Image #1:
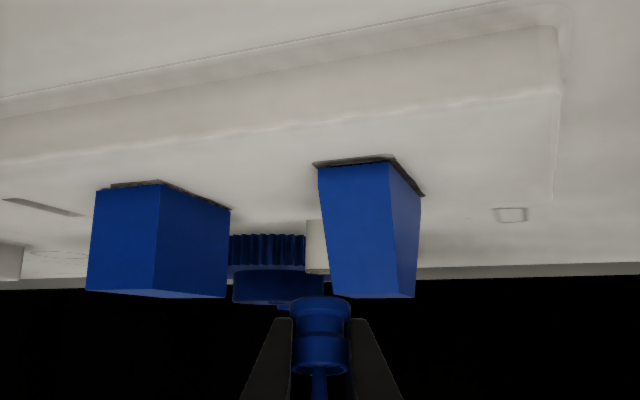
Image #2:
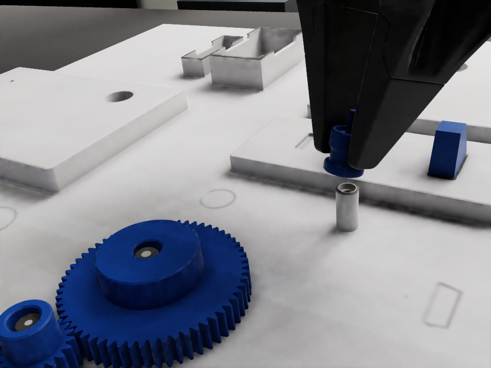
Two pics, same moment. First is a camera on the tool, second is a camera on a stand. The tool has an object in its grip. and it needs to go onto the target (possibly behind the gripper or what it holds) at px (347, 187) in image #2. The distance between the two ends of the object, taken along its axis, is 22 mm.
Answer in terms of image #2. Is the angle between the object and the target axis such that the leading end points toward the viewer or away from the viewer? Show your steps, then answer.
Leading end at [342, 171]
20 mm back along its center line: [353, 116]
If it were straight, that would be at [342, 119]
The difference has a component of 4.5 px away from the viewer
At about 1.2 px/mm, that's 4.5 / 1.2 = 3.8 mm
Its back end leans asin(3.8 / 20) = 11° that way, so its leading end points toward the viewer
Answer: toward
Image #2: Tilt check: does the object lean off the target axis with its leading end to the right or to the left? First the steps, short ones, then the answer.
Leading end at [342, 171]
20 mm back along its center line: [353, 116]
If it were straight, that would be at [342, 119]
The difference has a component of 11.1 px to the right
At about 2.98 px/mm, that's 11.1 / 2.98 = 3.7 mm
Its back end leans asin(3.7 / 20) = 11° that way, so its leading end points to the left
Answer: left
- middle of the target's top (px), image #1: [322, 273]
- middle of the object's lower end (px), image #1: [320, 304]
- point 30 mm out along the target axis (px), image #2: [346, 111]
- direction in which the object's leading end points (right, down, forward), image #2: [-0.12, 0.93, 0.36]
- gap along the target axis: 7.4 mm
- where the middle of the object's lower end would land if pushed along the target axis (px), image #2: [343, 188]
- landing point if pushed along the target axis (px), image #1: [320, 273]
